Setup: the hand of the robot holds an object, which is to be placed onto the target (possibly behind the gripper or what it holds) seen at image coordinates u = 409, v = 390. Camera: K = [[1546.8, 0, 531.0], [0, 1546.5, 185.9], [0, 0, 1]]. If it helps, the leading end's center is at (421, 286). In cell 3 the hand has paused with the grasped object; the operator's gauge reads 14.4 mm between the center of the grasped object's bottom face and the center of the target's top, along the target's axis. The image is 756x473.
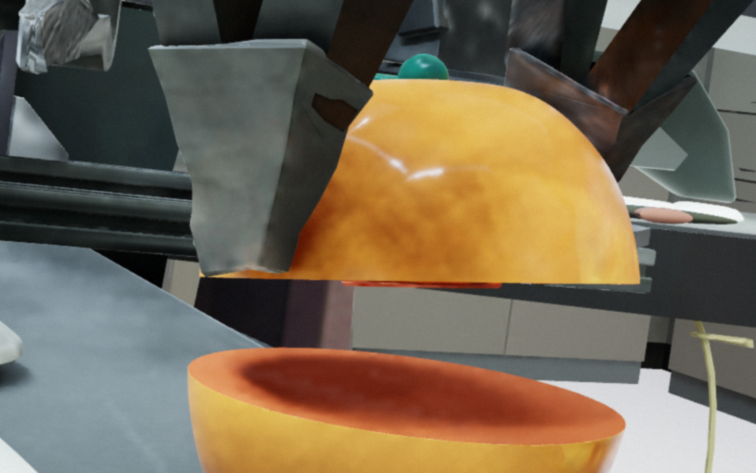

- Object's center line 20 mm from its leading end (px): (424, 141)
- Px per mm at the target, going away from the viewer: 1.3
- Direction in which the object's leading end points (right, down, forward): [-0.02, 1.00, -0.05]
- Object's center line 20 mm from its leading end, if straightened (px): (442, 142)
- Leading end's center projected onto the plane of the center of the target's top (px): (407, 390)

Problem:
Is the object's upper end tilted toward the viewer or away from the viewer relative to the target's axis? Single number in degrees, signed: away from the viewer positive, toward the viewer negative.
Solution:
+6

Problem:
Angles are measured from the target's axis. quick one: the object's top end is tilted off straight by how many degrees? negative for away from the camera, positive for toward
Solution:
-6°

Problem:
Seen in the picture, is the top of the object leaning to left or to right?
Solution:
left

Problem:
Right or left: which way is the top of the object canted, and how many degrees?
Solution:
Left, 7 degrees
